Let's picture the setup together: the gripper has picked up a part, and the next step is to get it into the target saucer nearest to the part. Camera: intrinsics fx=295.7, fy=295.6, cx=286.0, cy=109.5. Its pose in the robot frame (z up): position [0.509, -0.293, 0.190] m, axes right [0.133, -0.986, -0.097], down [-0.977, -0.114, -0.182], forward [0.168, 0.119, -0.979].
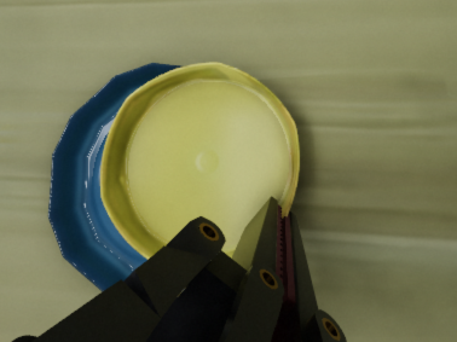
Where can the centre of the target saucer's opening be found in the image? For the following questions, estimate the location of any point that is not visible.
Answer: (156, 175)

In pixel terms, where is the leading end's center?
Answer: (208, 161)

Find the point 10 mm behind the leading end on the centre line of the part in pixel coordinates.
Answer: (201, 161)

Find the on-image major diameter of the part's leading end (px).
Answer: 177 px

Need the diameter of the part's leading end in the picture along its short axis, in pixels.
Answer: 163 px

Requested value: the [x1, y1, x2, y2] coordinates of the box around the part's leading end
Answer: [127, 79, 293, 252]

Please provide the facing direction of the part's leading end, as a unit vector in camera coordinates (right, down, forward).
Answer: [0.10, 0.18, 0.98]

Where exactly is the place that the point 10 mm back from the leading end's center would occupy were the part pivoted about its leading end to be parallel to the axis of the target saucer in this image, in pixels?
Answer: (201, 161)

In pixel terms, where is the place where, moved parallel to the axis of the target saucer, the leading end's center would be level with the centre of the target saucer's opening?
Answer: (208, 161)

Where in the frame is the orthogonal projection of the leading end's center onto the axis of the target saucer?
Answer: (155, 175)

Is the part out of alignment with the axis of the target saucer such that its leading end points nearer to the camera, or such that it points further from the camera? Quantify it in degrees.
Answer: 0 degrees

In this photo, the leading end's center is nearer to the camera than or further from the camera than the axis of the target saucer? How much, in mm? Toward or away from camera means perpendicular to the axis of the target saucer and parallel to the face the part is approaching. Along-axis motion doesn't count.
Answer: Nearer, 32 mm

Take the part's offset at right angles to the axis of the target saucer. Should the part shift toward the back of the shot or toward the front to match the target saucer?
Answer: Toward the back

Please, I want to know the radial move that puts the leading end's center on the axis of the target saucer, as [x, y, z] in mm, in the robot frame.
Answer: [-12.0, 30.0, 0.0]

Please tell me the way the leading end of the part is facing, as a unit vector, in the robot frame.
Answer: [0.00, 0.00, -1.00]

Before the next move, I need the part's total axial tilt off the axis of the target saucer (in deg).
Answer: 0 degrees
